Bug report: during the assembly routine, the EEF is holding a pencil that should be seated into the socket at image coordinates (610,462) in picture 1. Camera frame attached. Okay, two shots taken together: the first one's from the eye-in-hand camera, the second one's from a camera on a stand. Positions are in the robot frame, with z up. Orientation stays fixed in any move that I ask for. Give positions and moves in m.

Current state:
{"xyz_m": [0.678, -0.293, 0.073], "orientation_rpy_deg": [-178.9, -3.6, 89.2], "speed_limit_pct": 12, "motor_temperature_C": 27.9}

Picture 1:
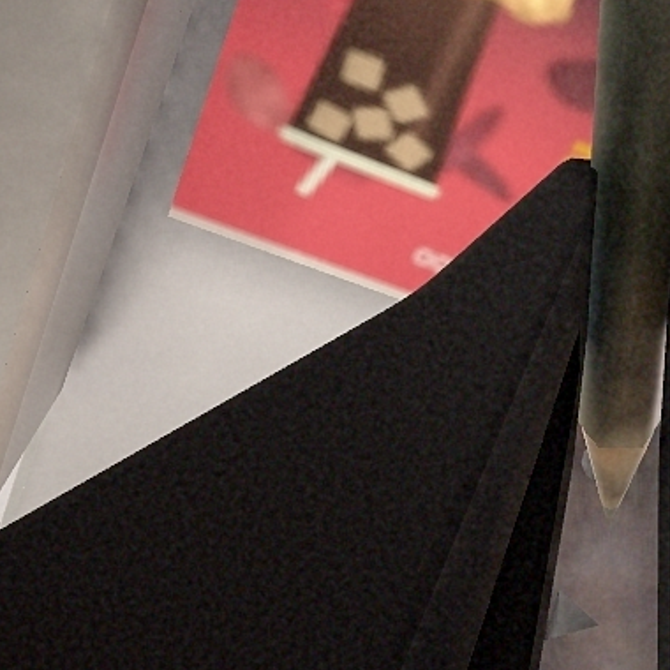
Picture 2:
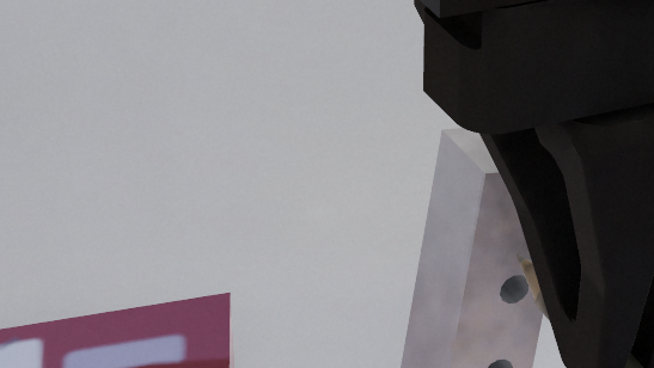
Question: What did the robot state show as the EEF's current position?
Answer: [0.678, -0.293, 0.073]
